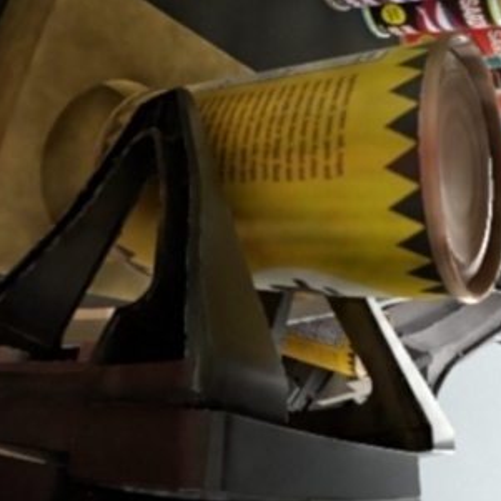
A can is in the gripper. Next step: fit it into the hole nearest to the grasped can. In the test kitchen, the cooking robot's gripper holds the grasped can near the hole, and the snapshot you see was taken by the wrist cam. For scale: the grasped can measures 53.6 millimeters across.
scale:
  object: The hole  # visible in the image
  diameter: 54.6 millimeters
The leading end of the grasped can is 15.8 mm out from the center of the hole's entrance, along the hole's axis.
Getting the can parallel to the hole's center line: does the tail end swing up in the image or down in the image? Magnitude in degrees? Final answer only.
7.8° down
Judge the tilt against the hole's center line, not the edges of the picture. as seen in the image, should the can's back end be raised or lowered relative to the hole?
it should be lowered.
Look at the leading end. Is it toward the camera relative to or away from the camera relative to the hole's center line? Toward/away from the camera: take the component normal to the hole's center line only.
Away
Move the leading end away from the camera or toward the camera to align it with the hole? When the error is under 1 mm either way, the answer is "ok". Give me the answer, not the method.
Toward
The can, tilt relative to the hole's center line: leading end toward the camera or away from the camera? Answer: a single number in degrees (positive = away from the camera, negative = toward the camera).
-1.4
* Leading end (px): (166,183)
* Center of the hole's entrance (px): (121,171)
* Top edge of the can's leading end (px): (174,92)
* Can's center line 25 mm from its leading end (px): (234,182)
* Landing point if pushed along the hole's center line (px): (132,176)
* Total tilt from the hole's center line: 7.9°
